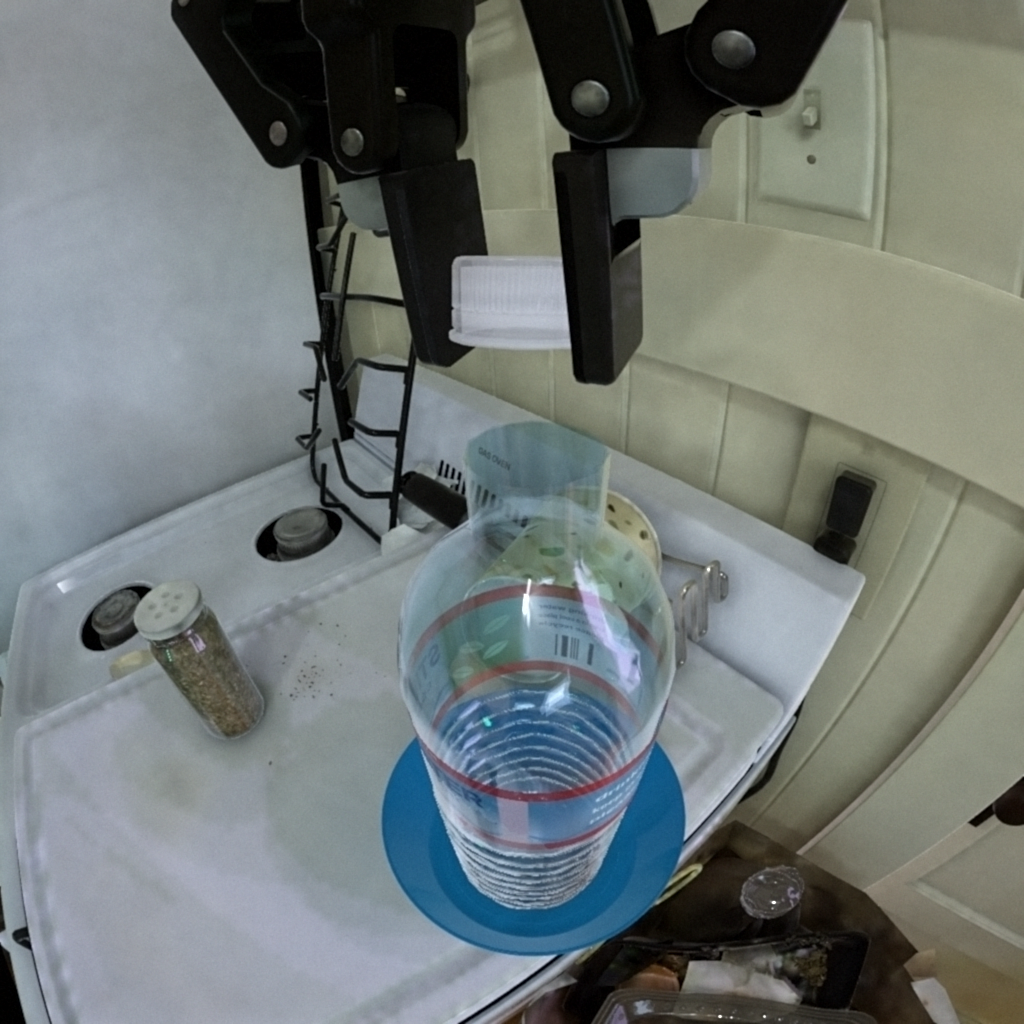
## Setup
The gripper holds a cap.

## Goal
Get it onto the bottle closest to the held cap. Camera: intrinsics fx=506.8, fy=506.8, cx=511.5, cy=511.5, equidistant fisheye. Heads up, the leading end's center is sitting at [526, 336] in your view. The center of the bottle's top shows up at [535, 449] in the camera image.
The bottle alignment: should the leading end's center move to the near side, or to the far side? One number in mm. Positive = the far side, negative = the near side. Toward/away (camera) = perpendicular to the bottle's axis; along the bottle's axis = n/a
-16.9

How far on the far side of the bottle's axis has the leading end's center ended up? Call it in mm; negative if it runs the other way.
16.9

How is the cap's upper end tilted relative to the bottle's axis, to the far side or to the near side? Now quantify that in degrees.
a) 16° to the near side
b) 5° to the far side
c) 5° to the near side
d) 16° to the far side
b

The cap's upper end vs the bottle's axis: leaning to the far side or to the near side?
Far side
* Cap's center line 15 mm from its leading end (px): [527, 256]
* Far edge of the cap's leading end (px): [526, 325]
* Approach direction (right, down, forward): [0.04, 0.83, 0.56]
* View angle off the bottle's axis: 63°
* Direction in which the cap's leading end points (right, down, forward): [-0.01, 0.87, 0.48]
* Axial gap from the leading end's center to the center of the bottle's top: 15.1 mm
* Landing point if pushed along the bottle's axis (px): [528, 410]
